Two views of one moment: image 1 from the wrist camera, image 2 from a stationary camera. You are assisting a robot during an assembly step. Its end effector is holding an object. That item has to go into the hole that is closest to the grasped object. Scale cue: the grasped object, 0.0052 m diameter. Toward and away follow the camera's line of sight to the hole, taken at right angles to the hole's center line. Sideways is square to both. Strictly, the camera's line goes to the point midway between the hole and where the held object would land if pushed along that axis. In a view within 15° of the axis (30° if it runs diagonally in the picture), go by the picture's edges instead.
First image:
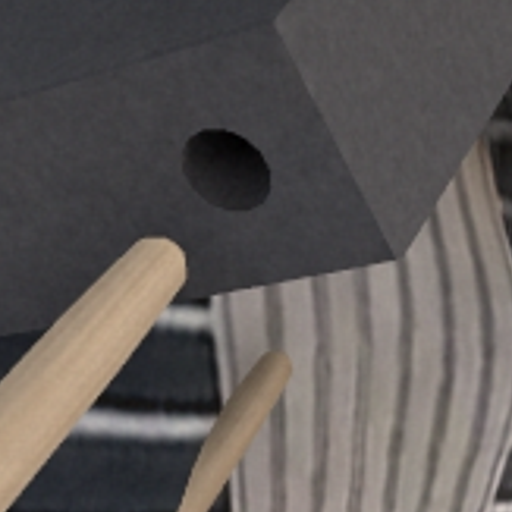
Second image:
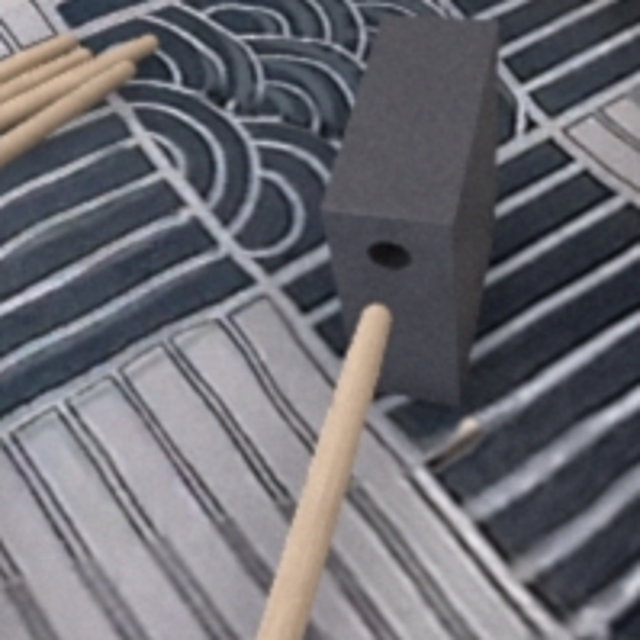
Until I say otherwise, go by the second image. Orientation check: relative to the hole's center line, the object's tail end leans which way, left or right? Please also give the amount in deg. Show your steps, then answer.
Leading end at (379, 309)
30 mm back along its center line: (318, 510)
If it were straight, that would be at (327, 510)
The difference has a component of 8.7 px left
At about 8.22 px/mm, that's 8.7 / 8.22 = 1.1 mm
Its tail end leans asin(1.1 / 30) = 2° that way, so its leading end points right
So: Left, 2 degrees
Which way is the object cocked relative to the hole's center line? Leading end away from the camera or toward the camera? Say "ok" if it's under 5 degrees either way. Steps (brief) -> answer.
Leading end at (379, 309)
30 mm back along its center line: (318, 510)
If it were straight, that would be at (327, 510)
The difference has a component of 2.9 px away from the camera
At about 2.95 px/mm, that's 2.9 / 2.95 = 1.0 mm
Its tail end leans asin(1.0 / 30) = 2° that way, so its leading end points toward the camera
So: ok
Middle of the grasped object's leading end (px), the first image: (166, 255)
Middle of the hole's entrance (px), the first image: (225, 170)
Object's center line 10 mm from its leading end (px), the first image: (89, 344)
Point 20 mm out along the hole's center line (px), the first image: (90, 349)
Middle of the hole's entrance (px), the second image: (389, 255)
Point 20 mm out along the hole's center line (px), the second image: (358, 374)
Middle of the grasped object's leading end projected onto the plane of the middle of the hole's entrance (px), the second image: (392, 257)
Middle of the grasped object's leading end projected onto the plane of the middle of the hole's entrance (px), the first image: (225, 177)
